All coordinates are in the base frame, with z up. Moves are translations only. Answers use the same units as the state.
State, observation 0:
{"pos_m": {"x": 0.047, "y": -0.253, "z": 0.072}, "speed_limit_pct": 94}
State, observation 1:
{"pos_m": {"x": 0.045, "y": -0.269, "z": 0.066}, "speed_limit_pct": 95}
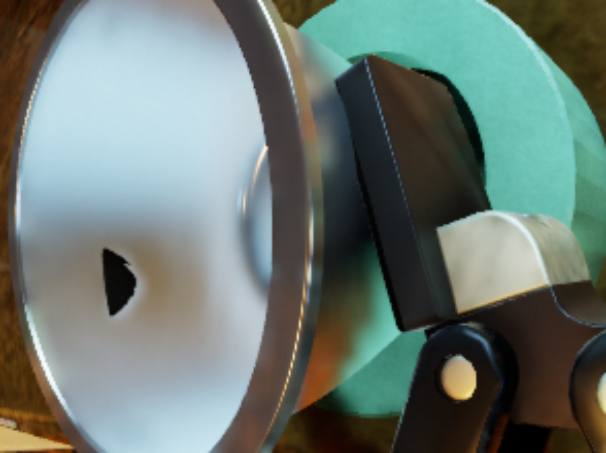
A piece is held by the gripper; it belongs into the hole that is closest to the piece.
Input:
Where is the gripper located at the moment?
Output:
{"x": 0.045, "y": -0.269, "z": 0.066}
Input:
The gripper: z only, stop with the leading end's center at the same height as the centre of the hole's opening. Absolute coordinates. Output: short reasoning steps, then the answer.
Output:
Now at {"x": 0.045, "y": -0.269, "z": 0.066}
Move by {"x": 0.000, "y": 0.000, "z": -0.006}
x: 0.045 + 0.000 = 0.045
y: -0.269 + 0.000 = -0.269
z: 0.066 - 0.006 = 0.060
Final answer: {"x": 0.045, "y": -0.269, "z": 0.060}
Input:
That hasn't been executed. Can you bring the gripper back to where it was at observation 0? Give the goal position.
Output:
{"x": 0.047, "y": -0.253, "z": 0.072}
